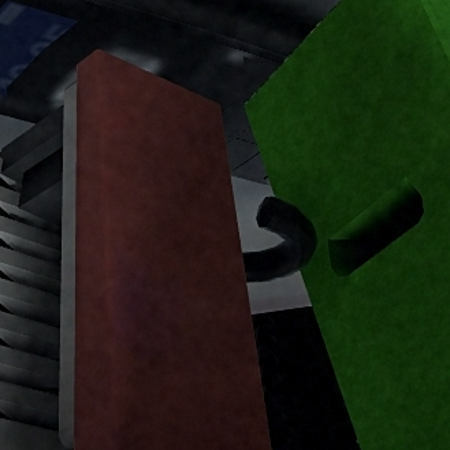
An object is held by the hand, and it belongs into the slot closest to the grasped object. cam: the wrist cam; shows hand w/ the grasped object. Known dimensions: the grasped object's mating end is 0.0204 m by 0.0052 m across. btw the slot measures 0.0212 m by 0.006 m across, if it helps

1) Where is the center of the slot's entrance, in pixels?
(372,230)
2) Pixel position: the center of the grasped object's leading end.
(295,266)
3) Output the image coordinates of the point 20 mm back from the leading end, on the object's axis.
(185,212)
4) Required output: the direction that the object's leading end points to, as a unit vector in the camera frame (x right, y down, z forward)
[0.79, 0.45, 0.43]
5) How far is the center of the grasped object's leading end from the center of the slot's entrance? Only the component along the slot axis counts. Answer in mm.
7.0 mm
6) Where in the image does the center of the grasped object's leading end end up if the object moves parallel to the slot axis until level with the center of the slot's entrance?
(335,263)
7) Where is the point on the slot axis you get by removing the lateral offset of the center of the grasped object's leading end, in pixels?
(331,231)
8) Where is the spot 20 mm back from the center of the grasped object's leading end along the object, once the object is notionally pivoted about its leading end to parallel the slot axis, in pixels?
(169,273)
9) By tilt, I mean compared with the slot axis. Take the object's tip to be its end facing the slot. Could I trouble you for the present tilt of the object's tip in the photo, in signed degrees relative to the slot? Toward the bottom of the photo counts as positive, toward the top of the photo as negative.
+22°
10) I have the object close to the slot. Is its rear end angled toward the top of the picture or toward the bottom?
Top
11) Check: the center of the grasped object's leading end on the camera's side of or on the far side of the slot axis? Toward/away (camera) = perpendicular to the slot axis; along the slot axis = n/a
far side
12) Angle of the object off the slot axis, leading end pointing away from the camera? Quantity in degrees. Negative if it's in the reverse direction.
7
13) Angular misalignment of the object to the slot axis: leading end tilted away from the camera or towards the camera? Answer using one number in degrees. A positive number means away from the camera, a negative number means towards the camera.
7
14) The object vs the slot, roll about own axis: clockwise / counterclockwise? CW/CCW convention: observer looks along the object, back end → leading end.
clockwise
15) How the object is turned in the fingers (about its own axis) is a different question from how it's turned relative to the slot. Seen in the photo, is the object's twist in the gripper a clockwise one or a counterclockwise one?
It's a clockwise twist.
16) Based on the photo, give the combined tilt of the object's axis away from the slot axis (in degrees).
23
